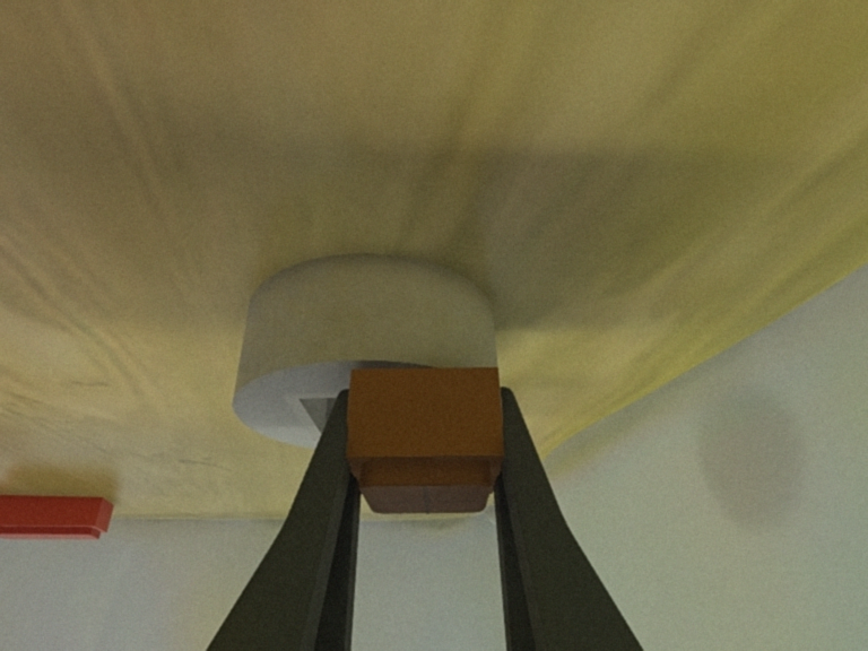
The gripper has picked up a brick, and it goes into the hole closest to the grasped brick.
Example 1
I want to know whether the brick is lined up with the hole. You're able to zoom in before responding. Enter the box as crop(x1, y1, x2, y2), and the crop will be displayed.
crop(260, 180, 710, 630)
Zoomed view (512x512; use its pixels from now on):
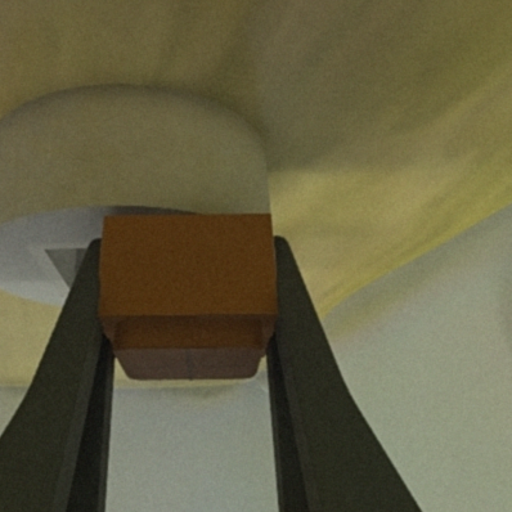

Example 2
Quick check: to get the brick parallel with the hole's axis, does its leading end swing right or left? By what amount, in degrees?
1 degree left

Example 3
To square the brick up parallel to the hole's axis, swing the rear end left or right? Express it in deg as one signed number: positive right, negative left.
1

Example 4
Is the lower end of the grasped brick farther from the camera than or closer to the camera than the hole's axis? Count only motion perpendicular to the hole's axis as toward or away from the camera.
Closer

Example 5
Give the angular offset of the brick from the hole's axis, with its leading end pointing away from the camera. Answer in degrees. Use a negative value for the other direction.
2

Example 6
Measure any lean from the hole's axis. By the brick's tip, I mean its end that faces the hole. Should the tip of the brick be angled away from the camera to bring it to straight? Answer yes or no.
no
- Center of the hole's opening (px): (125, 271)
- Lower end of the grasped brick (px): (189, 248)
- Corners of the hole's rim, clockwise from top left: (43, 249), (191, 244), (193, 289), (72, 293)
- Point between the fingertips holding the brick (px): (189, 248)
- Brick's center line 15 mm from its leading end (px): (189, 318)
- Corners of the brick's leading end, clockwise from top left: (103, 215), (271, 213), (259, 274), (123, 275)
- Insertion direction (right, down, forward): [-0.03, -0.87, 0.49]
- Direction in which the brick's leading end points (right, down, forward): [-0.01, -0.86, 0.52]
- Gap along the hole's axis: 3 mm
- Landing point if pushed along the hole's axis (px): (189, 235)
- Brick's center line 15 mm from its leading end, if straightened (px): (191, 318)
